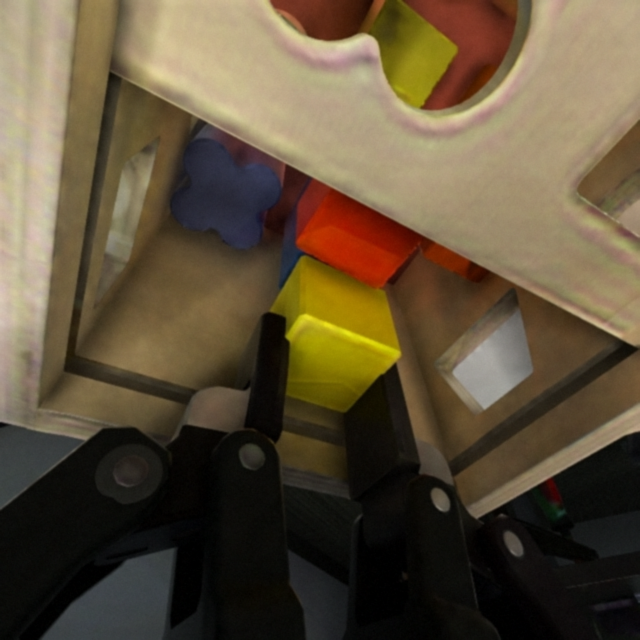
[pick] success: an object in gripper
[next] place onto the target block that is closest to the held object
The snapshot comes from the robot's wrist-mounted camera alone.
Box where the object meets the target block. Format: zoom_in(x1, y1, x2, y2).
zoom_in(250, 160, 480, 390)
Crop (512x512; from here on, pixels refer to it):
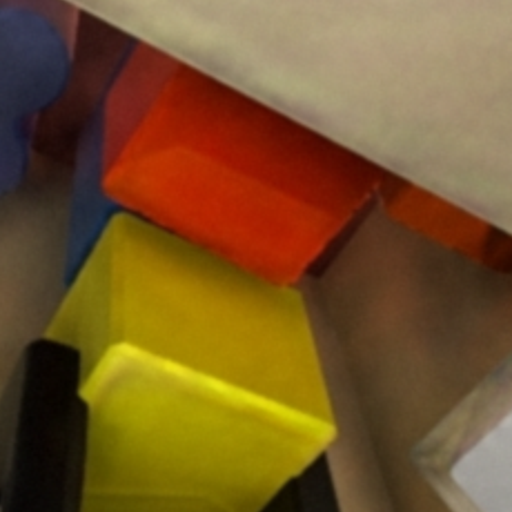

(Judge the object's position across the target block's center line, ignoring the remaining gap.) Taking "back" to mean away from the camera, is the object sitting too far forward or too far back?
too far forward

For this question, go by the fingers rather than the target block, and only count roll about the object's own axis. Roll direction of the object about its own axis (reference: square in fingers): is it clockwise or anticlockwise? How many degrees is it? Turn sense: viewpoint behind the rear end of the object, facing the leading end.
0 degrees

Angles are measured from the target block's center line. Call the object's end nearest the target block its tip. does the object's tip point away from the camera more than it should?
no

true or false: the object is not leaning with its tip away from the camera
true

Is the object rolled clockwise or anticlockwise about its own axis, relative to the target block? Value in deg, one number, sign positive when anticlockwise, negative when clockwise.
1
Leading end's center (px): [163, 326]
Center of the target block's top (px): [177, 259]
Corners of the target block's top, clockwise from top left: [142, 148], [299, 227], [206, 351], [60, 289]
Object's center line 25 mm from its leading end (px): [169, 453]
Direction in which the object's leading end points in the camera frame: [-0.02, -0.66, 0.75]
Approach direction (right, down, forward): [-0.03, -0.63, 0.77]
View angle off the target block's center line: 33 degrees
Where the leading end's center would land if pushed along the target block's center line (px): [158, 248]
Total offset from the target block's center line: 3.8 mm
